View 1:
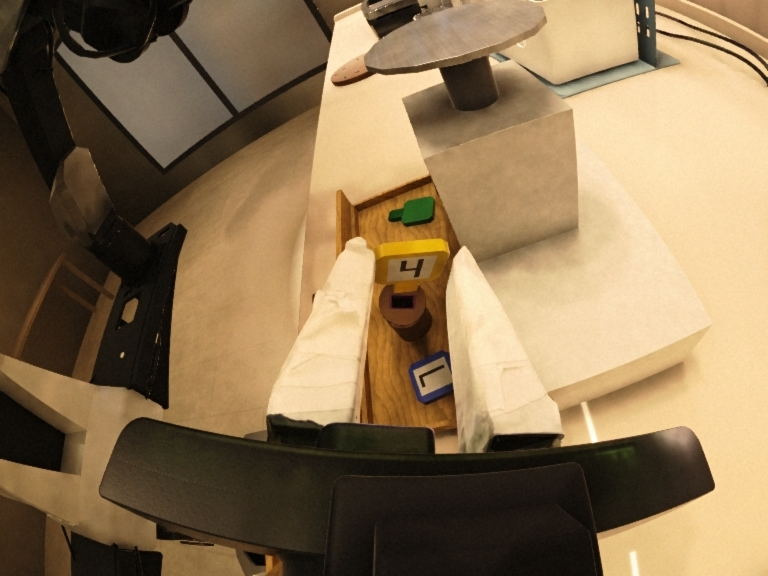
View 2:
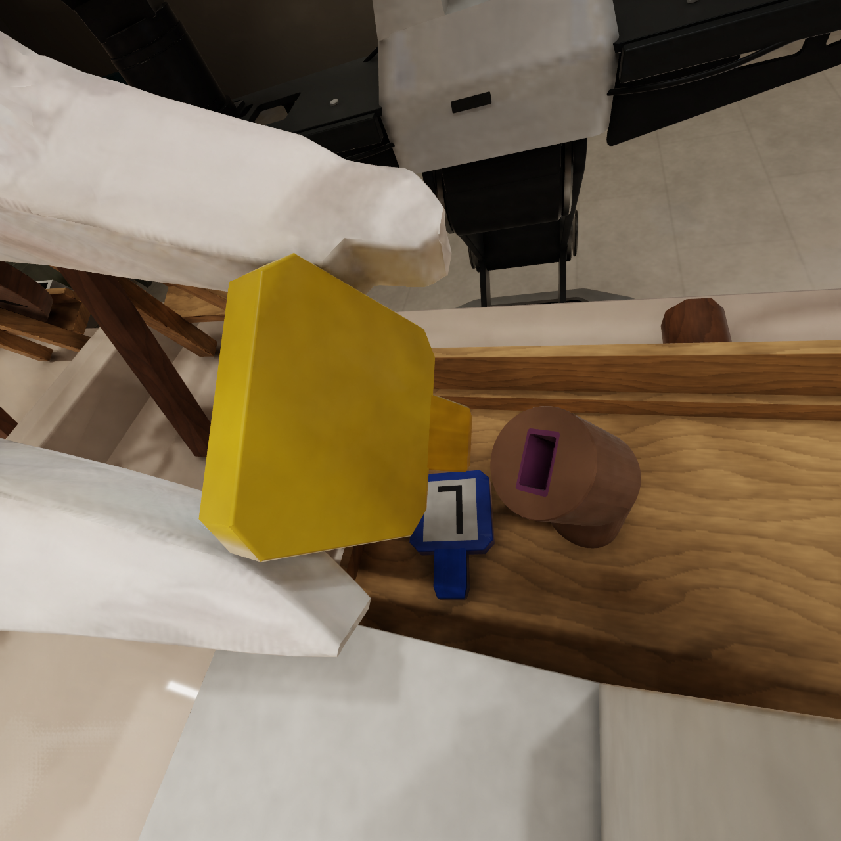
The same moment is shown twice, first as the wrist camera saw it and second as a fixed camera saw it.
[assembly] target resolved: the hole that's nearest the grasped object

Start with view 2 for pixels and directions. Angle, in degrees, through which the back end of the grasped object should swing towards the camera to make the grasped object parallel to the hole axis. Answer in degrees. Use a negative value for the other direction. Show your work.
Leading end at (463, 441)
30 mm back along its center line: (317, 411)
If it were straight, that would be at (289, 389)
The difference has a component of 26.9 px towards the camera
At about 4.28 px/mm, that's 26.9 / 4.28 = 6.3 mm
Its back end leans asin(6.3 / 30) = 12° that way, so its leading end points away from the camera
=> -12
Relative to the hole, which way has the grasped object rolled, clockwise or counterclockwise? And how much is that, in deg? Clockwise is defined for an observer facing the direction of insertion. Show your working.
Across its leading end, its midline runs from (461, 469) to (464, 413)
Matched to the hole, that would run from (457, 468) to (468, 413)
So it's rolled about 9° counterclockwise
=> counterclockwise, 9°
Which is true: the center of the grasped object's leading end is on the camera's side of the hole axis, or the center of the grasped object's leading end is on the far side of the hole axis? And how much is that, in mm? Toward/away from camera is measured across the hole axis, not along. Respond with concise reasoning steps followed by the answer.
Leading end at (463, 441), hole at (537, 461)
Gap along the axis ≈ 27.0 mm
Pushed straight in, it lands at (545, 465)
Its miss has a component of 9.2 px towards the camera
Scale that way ≈ 4.37 px/mm
Offset = 9.2 / 4.37 = 2.1 mm
=> camera's side, 2.1 mm
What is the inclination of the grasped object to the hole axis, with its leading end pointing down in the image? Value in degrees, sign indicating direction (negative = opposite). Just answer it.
-2
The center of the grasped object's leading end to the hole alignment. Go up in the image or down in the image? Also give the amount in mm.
up, 0.3 mm
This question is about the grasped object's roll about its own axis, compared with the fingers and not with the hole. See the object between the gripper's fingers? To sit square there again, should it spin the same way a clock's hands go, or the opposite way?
It should spin the same way as a clock's hands, by 10°.
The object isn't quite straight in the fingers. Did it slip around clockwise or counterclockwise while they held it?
It slipped around counterclockwise, 10 degrees.
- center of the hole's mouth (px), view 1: (402, 301)
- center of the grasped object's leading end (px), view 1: (404, 289)
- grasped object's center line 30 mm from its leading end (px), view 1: (410, 258)
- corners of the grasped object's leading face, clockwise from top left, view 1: (393, 285), (413, 283), (414, 292), (394, 294)
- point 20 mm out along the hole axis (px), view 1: (402, 296)
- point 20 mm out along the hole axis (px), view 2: (480, 444)
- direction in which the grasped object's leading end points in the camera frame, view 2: [0.57, 0.14, 0.81]
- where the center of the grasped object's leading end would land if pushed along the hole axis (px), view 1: (403, 297)
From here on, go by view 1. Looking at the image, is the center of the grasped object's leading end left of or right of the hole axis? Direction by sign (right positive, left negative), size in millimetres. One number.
0.5
